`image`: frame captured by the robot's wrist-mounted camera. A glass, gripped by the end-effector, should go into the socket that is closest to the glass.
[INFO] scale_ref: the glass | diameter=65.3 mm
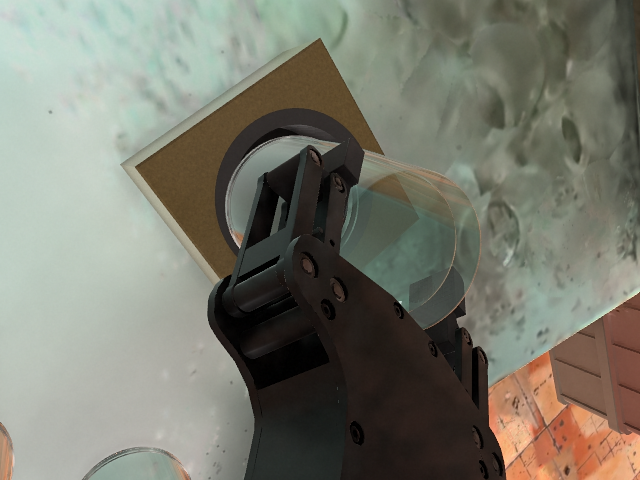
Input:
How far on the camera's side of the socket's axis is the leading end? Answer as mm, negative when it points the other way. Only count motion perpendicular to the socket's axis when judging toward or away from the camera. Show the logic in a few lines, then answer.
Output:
Leading end at (290, 204), socket at (299, 196)
Gap along the axis ≈ 10.6 mm
Pushed straight in, it lands at (282, 202)
Its miss has a component of 15.6 px toward the camera
Scale that way ≈ 1.83 px/mm
Offset = 15.6 / 1.83 = 8.5 mm
Answer: +8.5
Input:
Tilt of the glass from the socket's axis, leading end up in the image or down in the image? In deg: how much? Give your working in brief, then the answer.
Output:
Leading end at (290, 204)
50 mm back along its center line: (333, 222)
If it were straight, that would be at (341, 215)
The difference has a component of 8.2 px down in the image
At about 2.51 px/mm, that's 8.2 / 2.51 = 3.3 mm
Its tail end leans asin(3.3 / 50) = 4° that way, so its leading end points up in the image
Answer: 4° up
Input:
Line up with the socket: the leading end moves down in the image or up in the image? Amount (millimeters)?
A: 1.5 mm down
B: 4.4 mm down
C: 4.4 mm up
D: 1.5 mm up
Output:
C
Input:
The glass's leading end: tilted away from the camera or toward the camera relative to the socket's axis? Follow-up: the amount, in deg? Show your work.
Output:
Leading end at (290, 204)
50 mm back along its center line: (333, 222)
If it were straight, that would be at (341, 215)
The difference has a component of 6.7 px toward the camera
At about 2.18 px/mm, that's 6.7 / 2.18 = 3.1 mm
Its tail end leans asin(3.1 / 50) = 4° that way, so its leading end points away from the camera
Answer: 4° away
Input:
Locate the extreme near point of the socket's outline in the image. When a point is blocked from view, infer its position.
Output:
(232, 183)
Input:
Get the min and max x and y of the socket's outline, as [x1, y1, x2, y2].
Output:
[231, 125, 359, 266]
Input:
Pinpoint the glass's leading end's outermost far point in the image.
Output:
(349, 215)
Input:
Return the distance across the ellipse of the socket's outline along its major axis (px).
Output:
142
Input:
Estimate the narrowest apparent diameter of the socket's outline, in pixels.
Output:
128
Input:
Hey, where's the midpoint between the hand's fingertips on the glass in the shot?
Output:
(389, 229)
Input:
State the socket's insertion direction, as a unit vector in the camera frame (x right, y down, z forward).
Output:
[-0.45, -0.14, 0.88]
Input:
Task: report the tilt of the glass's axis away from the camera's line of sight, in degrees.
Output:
21
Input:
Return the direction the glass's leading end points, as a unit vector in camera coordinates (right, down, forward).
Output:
[-0.38, -0.20, 0.90]
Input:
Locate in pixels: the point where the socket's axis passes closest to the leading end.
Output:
(308, 198)
